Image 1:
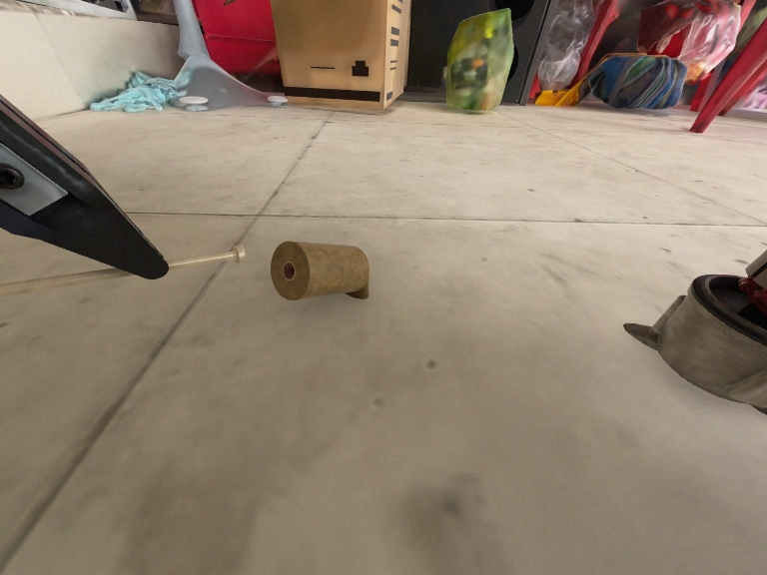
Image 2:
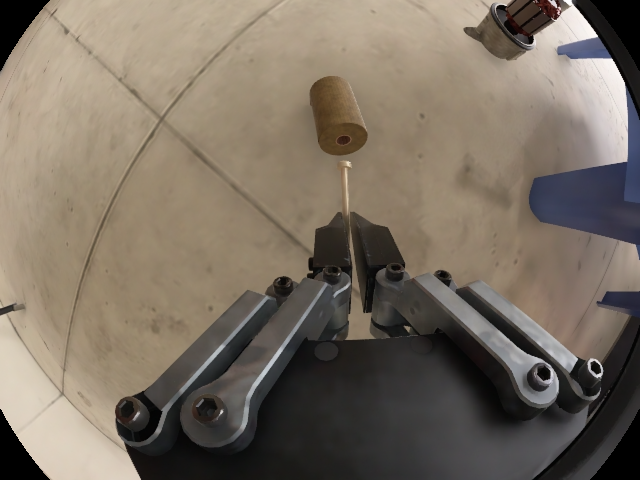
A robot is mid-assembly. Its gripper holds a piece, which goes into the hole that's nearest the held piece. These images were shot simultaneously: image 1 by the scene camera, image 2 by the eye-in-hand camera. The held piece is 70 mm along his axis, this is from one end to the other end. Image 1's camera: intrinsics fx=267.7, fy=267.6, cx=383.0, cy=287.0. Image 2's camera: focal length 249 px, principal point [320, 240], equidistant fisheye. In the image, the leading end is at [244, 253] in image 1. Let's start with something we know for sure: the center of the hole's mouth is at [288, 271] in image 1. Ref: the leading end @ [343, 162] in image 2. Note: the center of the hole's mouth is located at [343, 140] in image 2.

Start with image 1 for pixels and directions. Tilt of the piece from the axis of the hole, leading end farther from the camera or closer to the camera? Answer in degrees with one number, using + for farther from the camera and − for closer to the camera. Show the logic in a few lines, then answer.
If it were straight, the piece would be seen about 59° from end-on
It's seen about 72° from end-on
Its tail end leans 72 - 59 = 13° farther from the camera, so its leading end points closer to the camera
So: -13
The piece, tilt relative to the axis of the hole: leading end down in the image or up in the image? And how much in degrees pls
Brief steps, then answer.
Leading end at [244, 253]
50 mm back along its center line: [82, 278]
If it were straight, that would be at [78, 249]
The difference has a component of 28.4 px down in the image
At about 3.28 px/mm, that's 28.4 / 3.28 = 8.7 mm
Its tail end leans asin(8.7 / 50) = 10° that way, so its leading end points up in the image
So: up, 10 degrees
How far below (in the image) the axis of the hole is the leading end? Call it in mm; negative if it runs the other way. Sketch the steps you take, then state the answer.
Leading end at [244, 253], hole at [288, 271]
Gap along the axis ≈ 22.9 mm
Pushed straight in, it lands at [286, 254]
Its miss has a component of 16.3 px up in the image
Scale that way ≈ 1.92 px/mm
Offset = 16.3 / 1.92 = 8.5 mm
So: -8.5
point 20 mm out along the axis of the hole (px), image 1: [252, 272]
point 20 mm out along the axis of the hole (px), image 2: [349, 165]
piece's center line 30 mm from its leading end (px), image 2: [345, 216]
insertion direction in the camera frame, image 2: [-0.14, -0.93, 0.33]
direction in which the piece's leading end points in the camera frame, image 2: [-0.01, -1.00, 0.09]
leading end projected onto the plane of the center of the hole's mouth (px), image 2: [336, 133]
